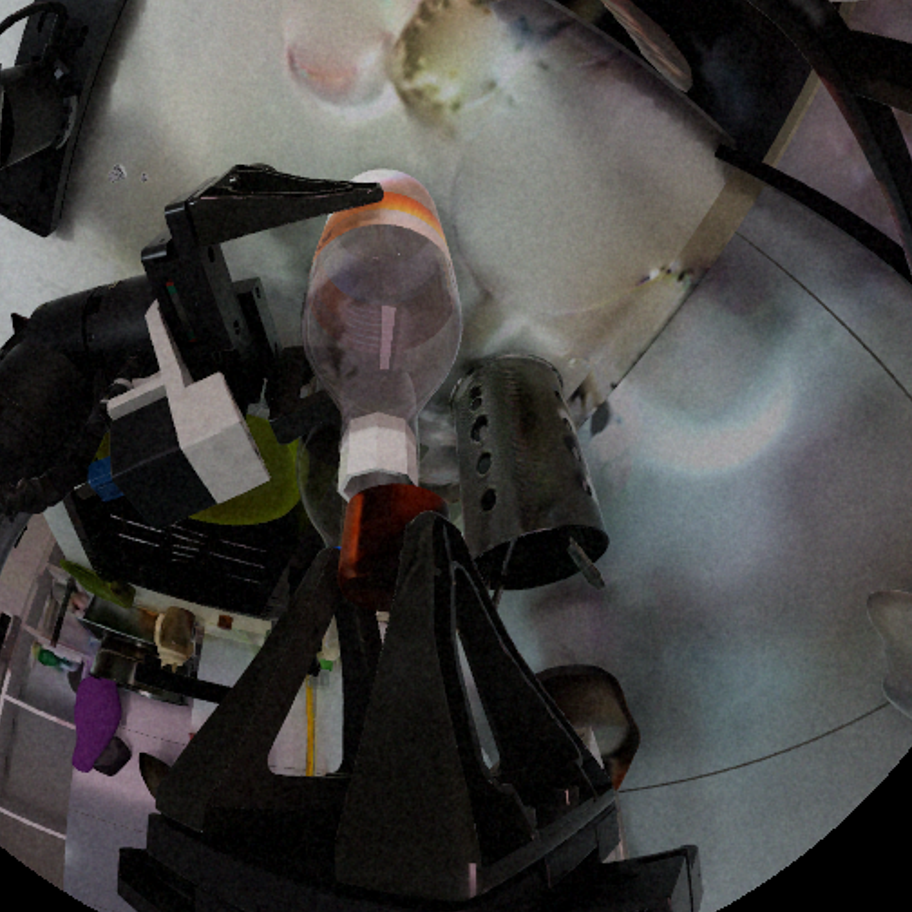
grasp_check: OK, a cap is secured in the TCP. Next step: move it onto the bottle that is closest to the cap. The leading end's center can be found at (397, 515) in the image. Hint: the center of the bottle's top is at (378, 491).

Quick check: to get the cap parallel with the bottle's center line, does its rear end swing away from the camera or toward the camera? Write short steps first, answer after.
Leading end at (397, 515)
20 mm back along its center line: (395, 581)
If it were straight, that would be at (399, 583)
The difference has a component of 2.0 px toward the camera
At about 1.49 px/mm, that's 2.0 / 1.49 = 1.3 mm
Its rear end leans asin(1.3 / 20) = 4° that way, so its leading end points away from the camera
=> away
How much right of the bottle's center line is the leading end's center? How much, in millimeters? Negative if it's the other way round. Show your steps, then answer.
Leading end at (397, 515), bottle at (378, 491)
Gap along the axis ≈ 8.4 mm
Pushed straight on, it lands at (397, 489)
Its miss has a component of 18.9 px right
Scale that way ≈ 3.6 px/mm
Offset = 18.9 / 3.6 = 5.2 mm
=> 5.2
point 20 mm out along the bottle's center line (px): (377, 555)
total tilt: 5°
